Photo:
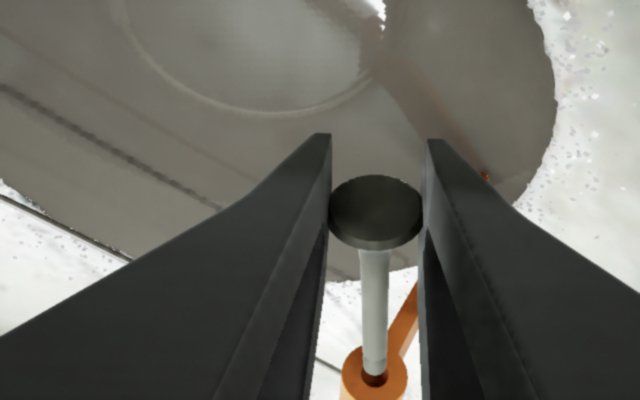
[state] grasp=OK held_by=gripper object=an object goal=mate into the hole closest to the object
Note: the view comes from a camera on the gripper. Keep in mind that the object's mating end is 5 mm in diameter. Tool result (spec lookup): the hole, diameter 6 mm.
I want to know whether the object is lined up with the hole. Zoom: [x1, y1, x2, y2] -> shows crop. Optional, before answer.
[290, 240, 450, 400]
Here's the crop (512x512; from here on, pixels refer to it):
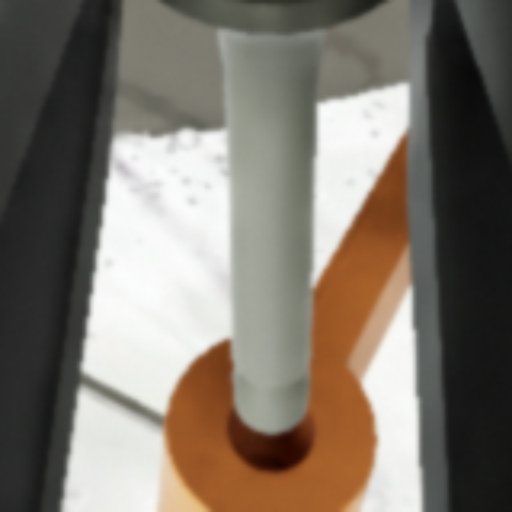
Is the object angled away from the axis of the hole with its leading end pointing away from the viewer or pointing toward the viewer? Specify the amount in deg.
5° toward
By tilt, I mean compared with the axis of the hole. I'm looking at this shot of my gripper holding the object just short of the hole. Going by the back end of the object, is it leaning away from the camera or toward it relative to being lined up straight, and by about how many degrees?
Away from the camera, 5°
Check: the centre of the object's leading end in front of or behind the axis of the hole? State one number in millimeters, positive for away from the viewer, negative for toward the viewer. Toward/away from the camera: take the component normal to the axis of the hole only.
-1
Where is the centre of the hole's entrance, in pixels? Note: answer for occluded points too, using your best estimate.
[271, 429]
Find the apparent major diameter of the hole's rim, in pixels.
90
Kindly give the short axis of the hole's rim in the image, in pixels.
83
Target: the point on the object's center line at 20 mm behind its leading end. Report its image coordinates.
[271, 231]
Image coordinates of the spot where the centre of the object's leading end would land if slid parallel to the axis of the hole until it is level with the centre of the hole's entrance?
[264, 435]
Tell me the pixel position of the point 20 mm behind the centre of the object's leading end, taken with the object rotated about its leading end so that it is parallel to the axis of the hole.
[296, 265]
